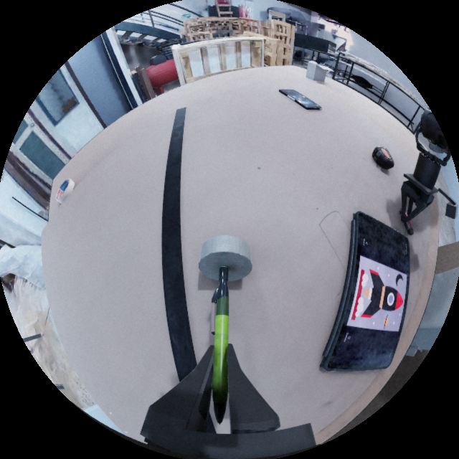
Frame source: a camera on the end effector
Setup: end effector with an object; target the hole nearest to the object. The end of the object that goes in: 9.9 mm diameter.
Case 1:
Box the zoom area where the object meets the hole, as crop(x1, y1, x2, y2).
crop(180, 210, 280, 310)
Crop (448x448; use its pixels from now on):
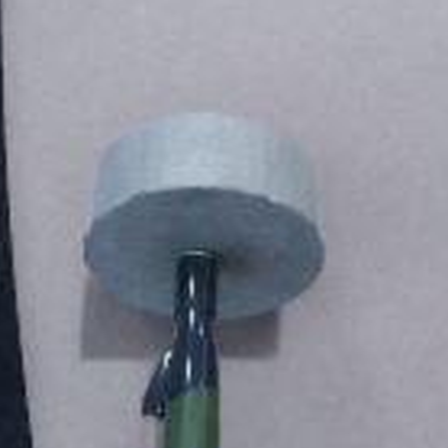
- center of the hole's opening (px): [203, 262]
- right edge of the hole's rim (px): [227, 263]
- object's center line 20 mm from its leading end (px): [194, 335]
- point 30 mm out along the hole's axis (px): [200, 380]
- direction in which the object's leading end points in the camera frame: [0.01, -0.69, 0.72]
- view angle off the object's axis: 57°
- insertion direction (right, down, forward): [0.01, -0.68, 0.74]
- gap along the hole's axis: 0 mm

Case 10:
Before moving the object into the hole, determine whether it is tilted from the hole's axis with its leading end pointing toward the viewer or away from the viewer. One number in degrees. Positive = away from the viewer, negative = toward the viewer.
-1

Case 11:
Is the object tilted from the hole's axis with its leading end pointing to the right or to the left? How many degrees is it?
0°
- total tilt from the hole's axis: 1°
